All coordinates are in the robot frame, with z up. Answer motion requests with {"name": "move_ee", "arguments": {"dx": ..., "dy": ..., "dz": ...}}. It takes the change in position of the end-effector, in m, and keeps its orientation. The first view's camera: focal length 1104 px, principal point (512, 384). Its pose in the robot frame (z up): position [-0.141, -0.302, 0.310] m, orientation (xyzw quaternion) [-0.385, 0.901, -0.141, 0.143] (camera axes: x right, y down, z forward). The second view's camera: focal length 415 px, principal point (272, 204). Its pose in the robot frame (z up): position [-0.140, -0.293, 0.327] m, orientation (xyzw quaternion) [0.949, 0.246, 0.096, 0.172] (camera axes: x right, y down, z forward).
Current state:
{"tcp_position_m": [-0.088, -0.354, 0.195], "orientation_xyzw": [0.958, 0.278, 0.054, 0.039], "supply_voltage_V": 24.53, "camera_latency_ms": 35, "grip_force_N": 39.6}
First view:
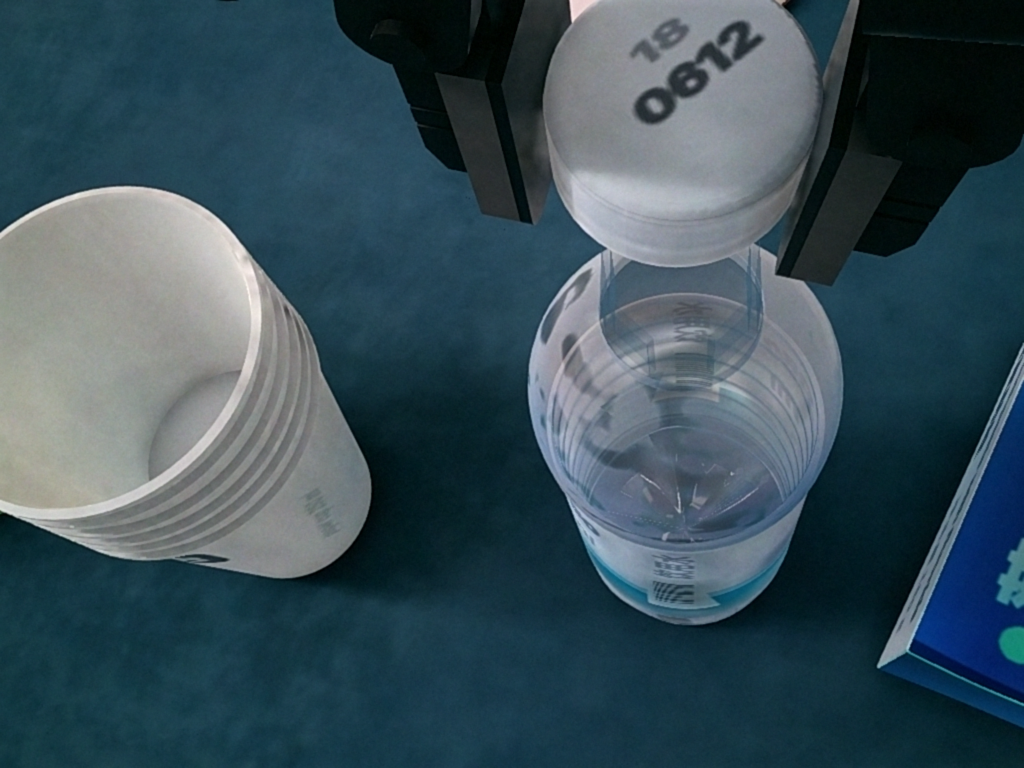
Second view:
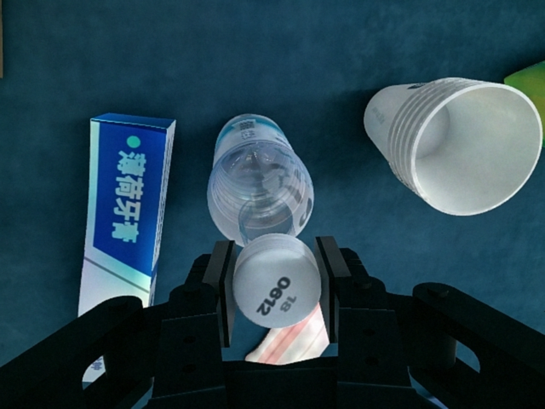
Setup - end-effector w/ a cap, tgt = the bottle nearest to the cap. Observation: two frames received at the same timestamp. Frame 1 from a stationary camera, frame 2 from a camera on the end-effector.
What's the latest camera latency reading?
35 ms

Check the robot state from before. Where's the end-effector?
[-0.088, -0.354, 0.195]

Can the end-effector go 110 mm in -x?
{"name": "move_ee", "arguments": {"dx": -0.110, "dy": 0.000, "dz": 0.000}}

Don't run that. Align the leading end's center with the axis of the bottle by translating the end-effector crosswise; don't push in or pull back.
{"name": "move_ee", "arguments": {"dx": 0.000, "dy": 0.000, "dz": 0.000}}
